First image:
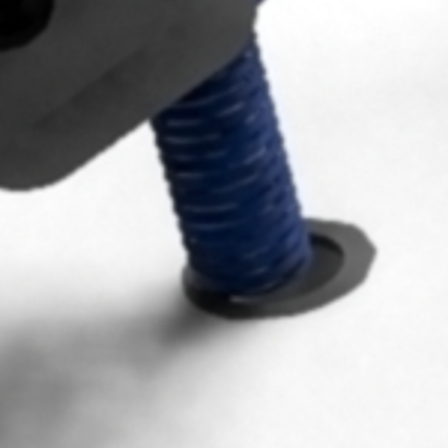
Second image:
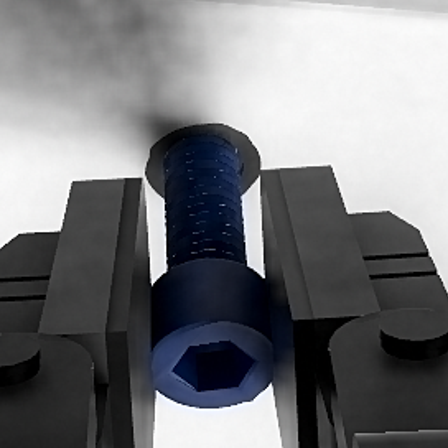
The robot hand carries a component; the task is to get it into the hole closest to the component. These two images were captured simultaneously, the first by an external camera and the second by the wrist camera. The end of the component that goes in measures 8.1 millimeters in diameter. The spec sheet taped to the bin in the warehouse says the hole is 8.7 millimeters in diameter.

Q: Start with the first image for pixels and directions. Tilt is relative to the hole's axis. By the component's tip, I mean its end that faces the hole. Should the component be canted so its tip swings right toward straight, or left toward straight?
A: Left
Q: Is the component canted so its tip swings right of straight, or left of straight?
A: Right
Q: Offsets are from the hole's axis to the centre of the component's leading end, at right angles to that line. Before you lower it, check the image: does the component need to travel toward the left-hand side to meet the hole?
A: No
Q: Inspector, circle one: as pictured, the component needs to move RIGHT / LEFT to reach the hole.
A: Right
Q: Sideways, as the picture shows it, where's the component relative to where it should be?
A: Too far left
